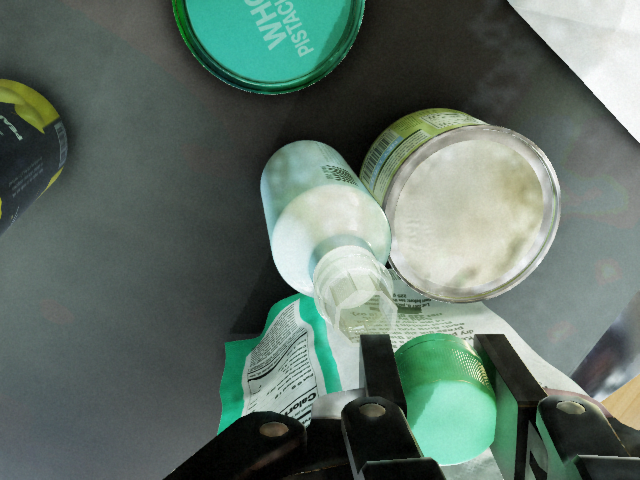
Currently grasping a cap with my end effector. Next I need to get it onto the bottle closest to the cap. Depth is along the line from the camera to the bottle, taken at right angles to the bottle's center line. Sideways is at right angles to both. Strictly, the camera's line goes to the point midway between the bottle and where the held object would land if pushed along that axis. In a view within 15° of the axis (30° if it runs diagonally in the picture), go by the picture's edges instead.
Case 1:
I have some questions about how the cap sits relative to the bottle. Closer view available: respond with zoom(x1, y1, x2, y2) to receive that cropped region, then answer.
zoom(250, 210, 500, 460)
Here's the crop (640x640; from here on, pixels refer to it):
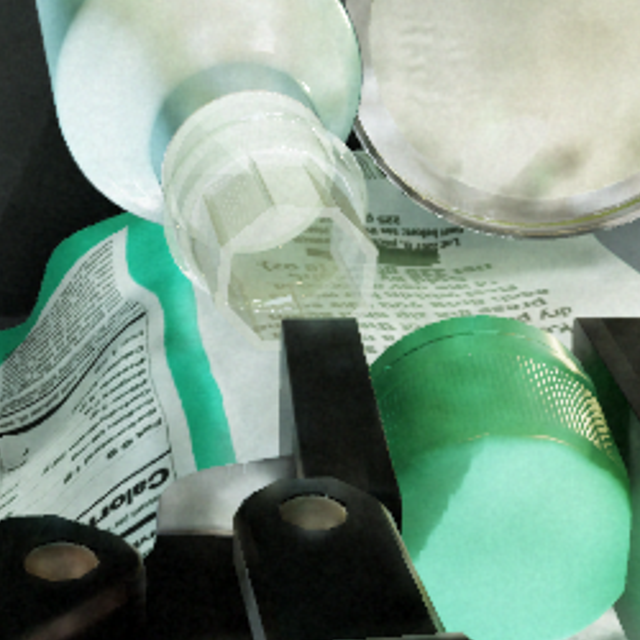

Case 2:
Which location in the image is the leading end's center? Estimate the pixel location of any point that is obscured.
(472, 423)

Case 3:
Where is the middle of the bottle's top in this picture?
(296, 279)

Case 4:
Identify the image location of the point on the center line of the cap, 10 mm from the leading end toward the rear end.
(488, 482)

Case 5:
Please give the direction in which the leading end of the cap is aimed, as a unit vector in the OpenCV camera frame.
[0.01, -0.37, 0.93]

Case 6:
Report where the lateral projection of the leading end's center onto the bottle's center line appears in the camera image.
(369, 442)

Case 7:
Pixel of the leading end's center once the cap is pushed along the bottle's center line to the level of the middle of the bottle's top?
(382, 264)

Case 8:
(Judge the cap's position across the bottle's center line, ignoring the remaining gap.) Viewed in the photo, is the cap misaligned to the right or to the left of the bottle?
Right

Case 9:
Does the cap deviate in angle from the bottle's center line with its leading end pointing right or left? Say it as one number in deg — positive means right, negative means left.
8
